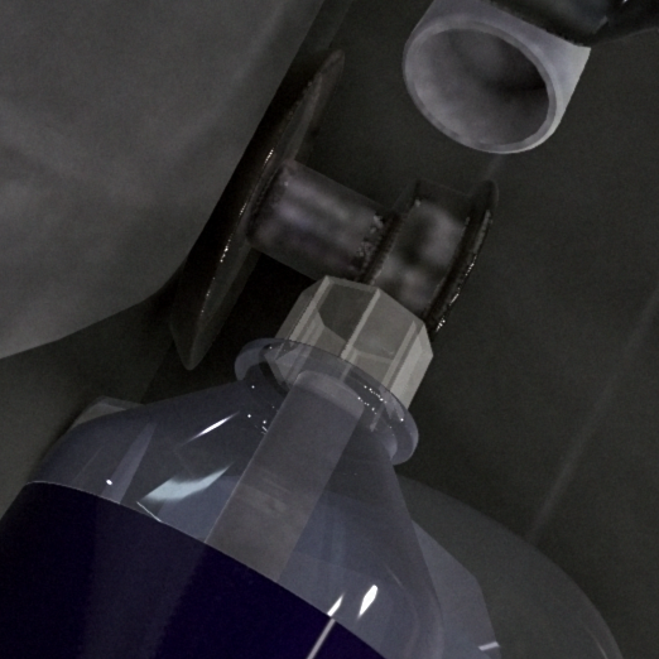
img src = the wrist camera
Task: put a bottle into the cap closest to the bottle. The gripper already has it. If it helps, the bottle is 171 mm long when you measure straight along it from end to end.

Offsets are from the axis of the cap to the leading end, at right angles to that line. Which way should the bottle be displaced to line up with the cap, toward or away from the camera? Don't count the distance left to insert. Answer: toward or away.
toward
